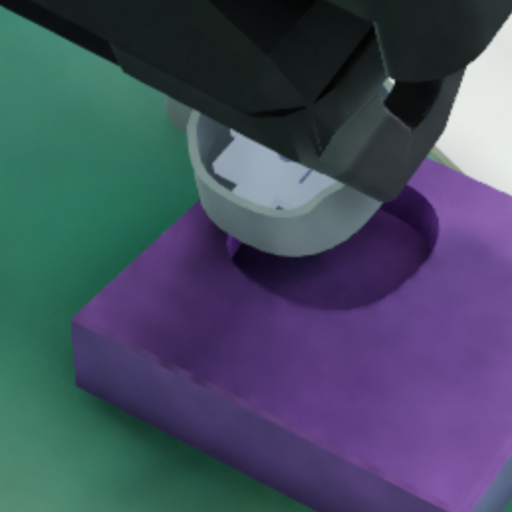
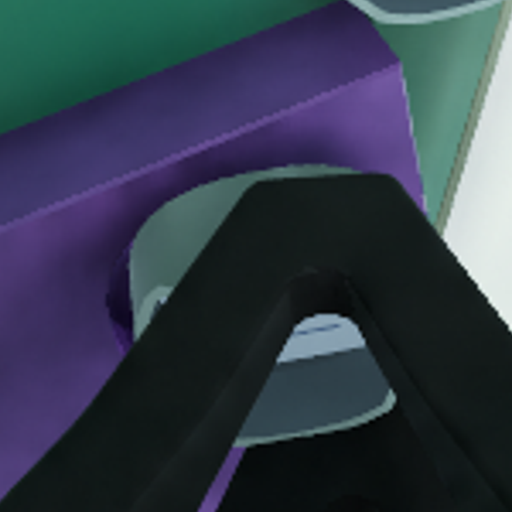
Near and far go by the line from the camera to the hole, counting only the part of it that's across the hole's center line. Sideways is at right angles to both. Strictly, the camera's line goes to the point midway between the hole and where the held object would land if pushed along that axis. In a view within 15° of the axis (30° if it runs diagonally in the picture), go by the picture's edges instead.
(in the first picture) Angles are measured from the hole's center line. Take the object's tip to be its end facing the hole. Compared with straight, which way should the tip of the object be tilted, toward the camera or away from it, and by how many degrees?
Toward the camera, 12°

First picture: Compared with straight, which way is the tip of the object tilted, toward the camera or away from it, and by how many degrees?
Away from the camera, 12°

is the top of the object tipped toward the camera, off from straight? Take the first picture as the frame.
yes

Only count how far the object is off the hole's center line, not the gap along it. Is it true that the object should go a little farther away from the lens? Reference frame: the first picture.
No

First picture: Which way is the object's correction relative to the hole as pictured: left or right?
Right

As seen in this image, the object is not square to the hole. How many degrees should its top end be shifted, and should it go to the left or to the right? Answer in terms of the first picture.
7 degrees, to the right

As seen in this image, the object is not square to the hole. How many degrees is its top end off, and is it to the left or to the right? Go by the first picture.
7 degrees, to the left

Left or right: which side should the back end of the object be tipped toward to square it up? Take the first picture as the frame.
Right
